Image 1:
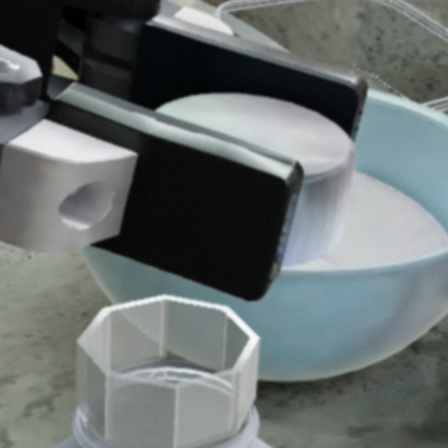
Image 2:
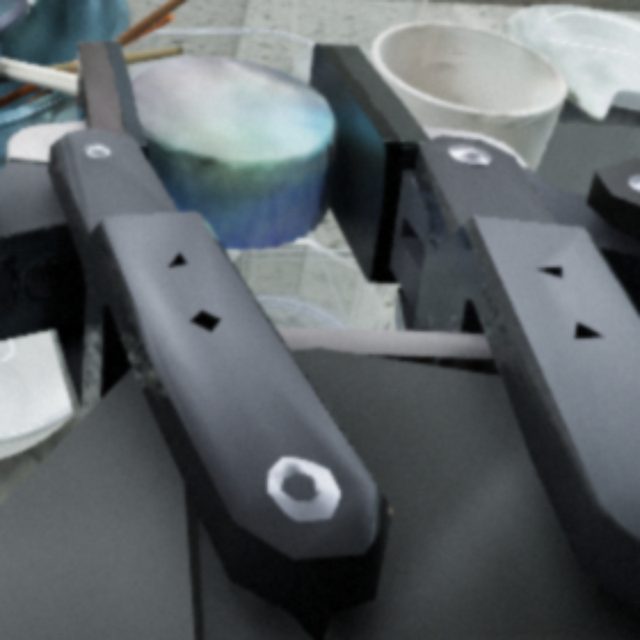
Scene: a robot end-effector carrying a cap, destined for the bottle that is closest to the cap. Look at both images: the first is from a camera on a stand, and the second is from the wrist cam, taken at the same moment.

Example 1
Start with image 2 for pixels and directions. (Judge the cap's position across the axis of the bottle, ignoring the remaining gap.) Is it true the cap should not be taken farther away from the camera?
Yes
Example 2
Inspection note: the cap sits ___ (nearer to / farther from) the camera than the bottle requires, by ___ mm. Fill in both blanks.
Farther from, 2.2 mm
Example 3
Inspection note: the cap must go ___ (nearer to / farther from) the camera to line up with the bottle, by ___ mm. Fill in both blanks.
Nearer to, 2.2 mm
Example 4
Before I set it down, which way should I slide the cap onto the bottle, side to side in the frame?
Right
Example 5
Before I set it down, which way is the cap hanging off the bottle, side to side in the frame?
Left
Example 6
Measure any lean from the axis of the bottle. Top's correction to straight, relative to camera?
3° toward the camera.
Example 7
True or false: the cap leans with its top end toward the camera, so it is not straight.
False
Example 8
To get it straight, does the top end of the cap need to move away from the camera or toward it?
Toward
